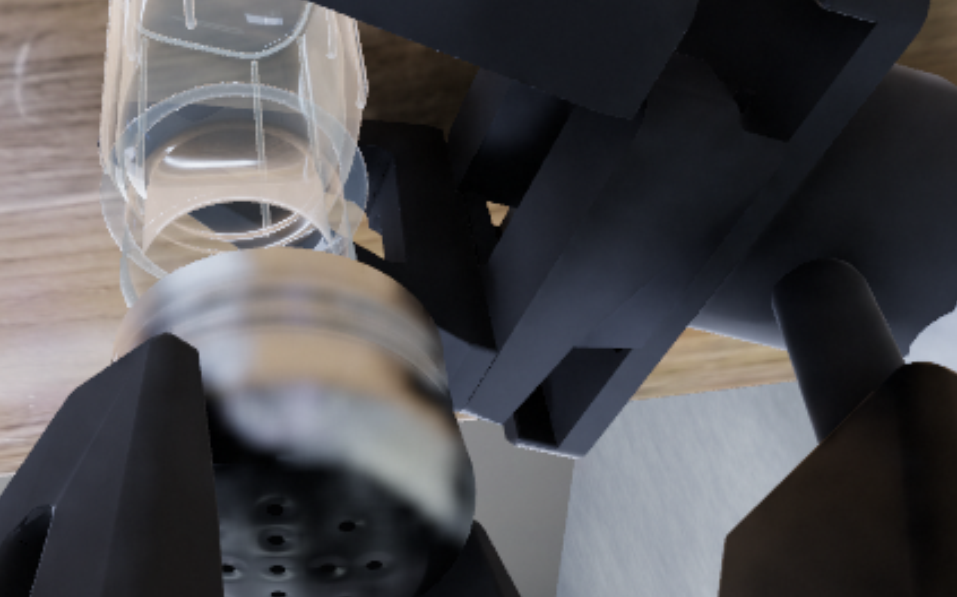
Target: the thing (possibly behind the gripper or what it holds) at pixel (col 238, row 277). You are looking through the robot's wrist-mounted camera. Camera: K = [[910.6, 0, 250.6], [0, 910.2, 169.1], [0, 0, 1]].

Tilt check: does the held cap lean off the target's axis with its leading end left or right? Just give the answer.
right
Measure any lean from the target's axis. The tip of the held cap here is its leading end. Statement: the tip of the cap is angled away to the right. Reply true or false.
true
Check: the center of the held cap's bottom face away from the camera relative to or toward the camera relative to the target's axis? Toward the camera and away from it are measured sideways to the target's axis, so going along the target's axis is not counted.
toward
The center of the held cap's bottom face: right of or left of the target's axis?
right
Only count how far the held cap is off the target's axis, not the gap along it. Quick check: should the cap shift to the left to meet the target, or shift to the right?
It should shift to the left.
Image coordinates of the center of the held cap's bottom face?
(277, 369)
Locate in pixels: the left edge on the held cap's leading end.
(114, 372)
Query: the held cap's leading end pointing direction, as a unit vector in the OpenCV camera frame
[0.02, -0.60, 0.80]
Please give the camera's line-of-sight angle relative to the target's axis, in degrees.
44
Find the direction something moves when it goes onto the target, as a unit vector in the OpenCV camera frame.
[-0.05, -0.60, 0.79]
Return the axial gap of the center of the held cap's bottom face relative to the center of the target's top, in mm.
22.3
